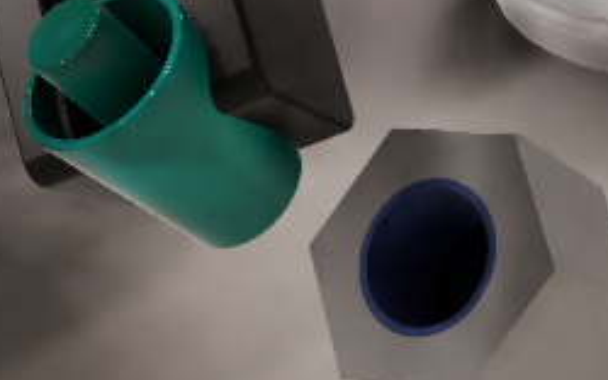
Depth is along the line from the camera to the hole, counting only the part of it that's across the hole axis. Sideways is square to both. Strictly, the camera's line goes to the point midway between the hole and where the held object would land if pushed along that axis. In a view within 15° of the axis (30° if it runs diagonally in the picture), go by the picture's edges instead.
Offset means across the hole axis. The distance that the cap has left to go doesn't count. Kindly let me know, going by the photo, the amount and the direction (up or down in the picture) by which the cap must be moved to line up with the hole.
Up, 1.1 mm
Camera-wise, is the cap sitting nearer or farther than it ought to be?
farther
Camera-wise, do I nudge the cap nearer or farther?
nearer
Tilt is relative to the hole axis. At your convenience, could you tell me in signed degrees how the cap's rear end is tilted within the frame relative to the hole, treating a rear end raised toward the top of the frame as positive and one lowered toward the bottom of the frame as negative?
+14°
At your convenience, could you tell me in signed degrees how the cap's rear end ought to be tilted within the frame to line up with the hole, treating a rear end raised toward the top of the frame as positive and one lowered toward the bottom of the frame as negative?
-14°
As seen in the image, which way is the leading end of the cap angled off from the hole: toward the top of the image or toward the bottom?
bottom
